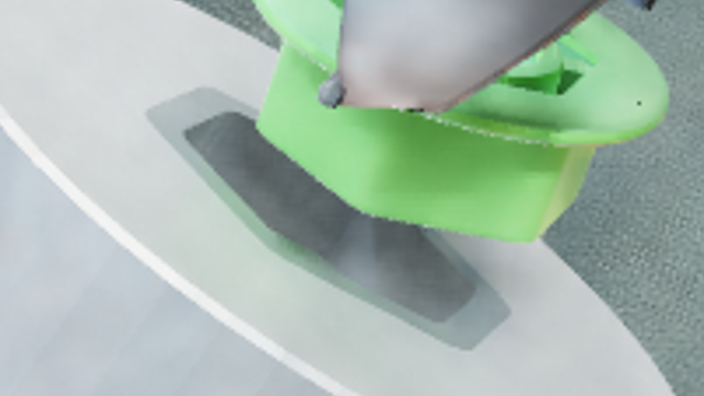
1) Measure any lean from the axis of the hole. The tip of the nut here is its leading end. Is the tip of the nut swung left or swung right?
It's swung right.
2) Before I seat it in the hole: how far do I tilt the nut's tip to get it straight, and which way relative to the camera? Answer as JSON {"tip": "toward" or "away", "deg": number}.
{"tip": "toward", "deg": 8}
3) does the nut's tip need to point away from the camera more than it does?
no
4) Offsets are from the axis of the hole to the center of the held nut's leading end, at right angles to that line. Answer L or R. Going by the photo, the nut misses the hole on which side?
R
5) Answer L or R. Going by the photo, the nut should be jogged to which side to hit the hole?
L
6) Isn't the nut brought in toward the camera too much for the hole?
No
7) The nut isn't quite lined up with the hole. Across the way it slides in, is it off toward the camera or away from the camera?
away
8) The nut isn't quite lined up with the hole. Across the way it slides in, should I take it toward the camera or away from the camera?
toward
